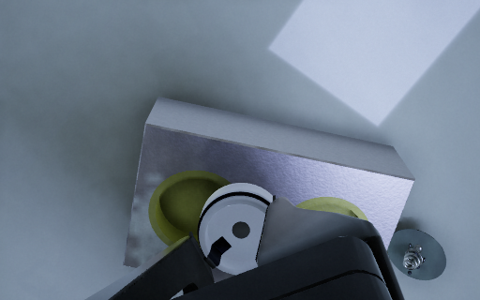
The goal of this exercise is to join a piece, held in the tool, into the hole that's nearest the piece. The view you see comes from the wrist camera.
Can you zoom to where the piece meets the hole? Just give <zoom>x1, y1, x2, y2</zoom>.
<zoom>120, 40, 380, 300</zoom>
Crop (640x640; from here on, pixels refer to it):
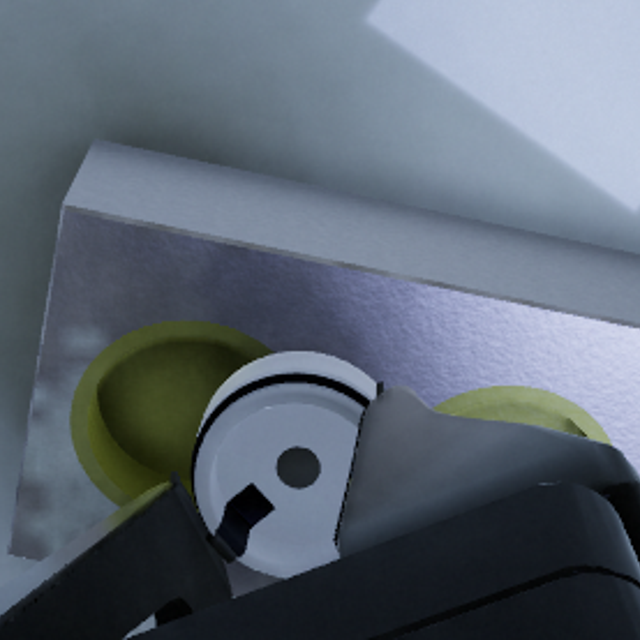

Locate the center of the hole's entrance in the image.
(190, 428)

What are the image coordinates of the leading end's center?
(300, 448)

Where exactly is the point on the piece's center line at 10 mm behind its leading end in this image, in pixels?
(297, 476)

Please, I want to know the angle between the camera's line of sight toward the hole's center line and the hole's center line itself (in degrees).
31°

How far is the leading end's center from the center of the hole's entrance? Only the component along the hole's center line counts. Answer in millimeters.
5.4 mm

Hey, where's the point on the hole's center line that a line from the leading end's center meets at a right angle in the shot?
(187, 449)

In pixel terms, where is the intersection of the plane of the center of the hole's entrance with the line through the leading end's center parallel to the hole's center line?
(300, 427)

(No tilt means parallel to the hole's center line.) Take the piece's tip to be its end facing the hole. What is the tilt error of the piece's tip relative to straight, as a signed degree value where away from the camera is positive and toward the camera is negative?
+10°

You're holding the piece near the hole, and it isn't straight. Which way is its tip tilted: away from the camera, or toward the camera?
away

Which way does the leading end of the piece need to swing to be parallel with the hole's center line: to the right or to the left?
Left

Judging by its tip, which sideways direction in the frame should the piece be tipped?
Left

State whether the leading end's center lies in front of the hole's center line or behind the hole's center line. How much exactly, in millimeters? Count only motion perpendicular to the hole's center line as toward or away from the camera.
In front, 1.6 mm

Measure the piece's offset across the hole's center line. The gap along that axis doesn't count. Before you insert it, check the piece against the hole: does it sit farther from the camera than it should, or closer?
Closer
